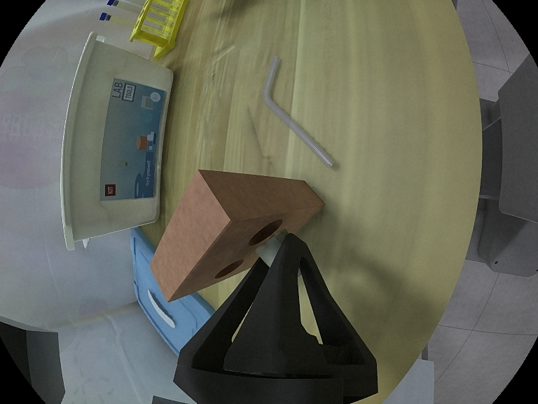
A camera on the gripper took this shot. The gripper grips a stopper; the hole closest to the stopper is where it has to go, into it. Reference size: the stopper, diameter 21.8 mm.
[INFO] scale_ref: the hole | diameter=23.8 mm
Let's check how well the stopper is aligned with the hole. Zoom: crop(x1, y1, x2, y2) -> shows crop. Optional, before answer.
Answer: crop(230, 180, 330, 280)
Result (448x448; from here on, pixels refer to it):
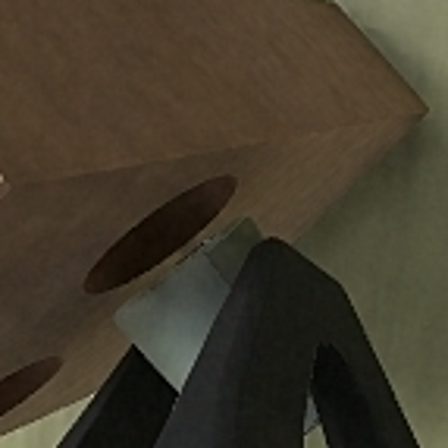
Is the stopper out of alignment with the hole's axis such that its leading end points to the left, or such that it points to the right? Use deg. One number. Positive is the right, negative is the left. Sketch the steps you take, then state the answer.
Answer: Leading end at (178,263)
10 mm back along its center line: (226,325)
If it were straight, that would be at (225,326)
The difference has a component of 1.3 px to the right
At about 7.97 px/mm, that's 1.3 / 7.97 = 0.2 mm
Its rear end leans asin(0.2 / 10) = 1° that way, so its leading end points to the left
Answer: -1
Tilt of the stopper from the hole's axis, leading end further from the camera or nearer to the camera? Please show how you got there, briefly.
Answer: If it were straight, the stopper would be seen about 78° from end-on
It's seen about 92° from end-on
Its rear end leans 92 - 78 = 14° further from the camera, so its leading end points nearer to the camera
Answer: Nearer
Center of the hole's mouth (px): (161,236)
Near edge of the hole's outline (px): (146,216)
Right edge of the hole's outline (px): (237,179)
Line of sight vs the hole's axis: 76°
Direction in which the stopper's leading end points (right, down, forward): [-0.61, -0.78, 0.10]
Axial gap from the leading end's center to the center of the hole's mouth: 3.5 mm
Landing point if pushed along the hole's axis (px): (162,241)
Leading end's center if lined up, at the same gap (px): (178,259)
